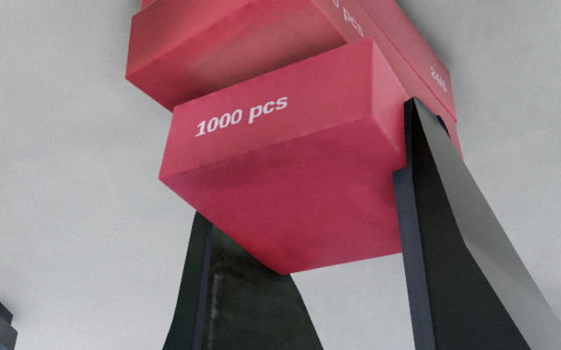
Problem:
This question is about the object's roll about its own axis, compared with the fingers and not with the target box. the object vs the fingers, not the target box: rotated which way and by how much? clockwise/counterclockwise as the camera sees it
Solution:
clockwise, 7°

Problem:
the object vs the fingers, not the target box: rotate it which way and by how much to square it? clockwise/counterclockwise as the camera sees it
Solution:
counterclockwise, 7°

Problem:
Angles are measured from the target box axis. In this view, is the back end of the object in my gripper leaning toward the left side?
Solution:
Yes

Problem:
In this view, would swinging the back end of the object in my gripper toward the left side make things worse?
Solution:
Yes

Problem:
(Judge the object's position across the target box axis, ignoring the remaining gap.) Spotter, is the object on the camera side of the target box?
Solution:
Yes

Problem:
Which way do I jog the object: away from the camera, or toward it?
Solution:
away

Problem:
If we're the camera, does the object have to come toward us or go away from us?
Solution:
away from us

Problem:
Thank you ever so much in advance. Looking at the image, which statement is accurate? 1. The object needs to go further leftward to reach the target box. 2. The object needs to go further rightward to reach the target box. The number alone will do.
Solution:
1

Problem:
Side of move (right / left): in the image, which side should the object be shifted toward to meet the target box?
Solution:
Left

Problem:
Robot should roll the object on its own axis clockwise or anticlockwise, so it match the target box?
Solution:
anticlockwise
